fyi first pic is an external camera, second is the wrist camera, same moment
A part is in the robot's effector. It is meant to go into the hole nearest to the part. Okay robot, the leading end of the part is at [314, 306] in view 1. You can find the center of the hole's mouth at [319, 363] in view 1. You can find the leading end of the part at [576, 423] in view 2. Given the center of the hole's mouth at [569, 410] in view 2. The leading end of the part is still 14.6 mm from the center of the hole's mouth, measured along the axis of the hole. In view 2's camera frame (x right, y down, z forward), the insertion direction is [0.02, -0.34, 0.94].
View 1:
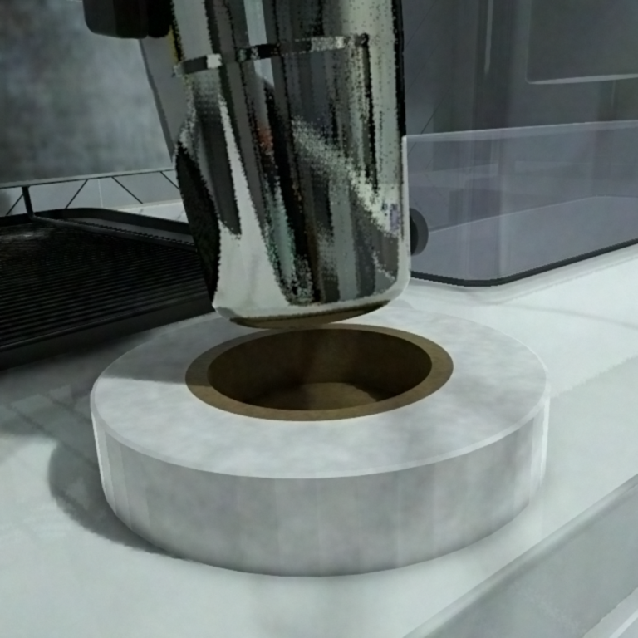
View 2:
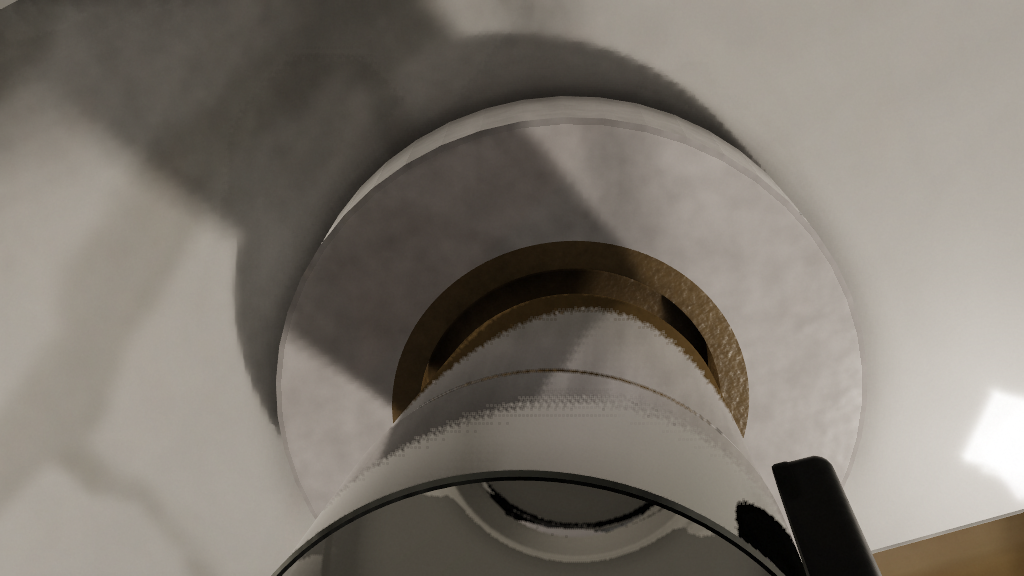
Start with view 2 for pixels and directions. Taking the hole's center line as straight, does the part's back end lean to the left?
Yes

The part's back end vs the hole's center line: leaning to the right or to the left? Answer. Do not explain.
Left

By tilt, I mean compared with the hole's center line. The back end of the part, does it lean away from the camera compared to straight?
No

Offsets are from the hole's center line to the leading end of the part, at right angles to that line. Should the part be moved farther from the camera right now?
Yes

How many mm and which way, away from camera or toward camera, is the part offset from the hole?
4.6 mm toward the camera.
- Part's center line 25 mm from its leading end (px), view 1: [300, 215]
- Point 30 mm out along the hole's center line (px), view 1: [314, 254]
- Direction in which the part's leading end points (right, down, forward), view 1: [0.14, 0.96, 0.24]
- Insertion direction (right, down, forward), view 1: [0.04, 0.96, 0.29]
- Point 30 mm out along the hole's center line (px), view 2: [574, 486]
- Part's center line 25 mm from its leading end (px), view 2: [569, 480]
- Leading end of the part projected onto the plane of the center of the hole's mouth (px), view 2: [574, 389]
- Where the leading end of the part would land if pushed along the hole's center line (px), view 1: [316, 357]

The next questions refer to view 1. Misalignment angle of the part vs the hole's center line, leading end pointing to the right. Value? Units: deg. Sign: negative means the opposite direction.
6

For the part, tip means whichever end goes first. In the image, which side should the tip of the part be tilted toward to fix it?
Left
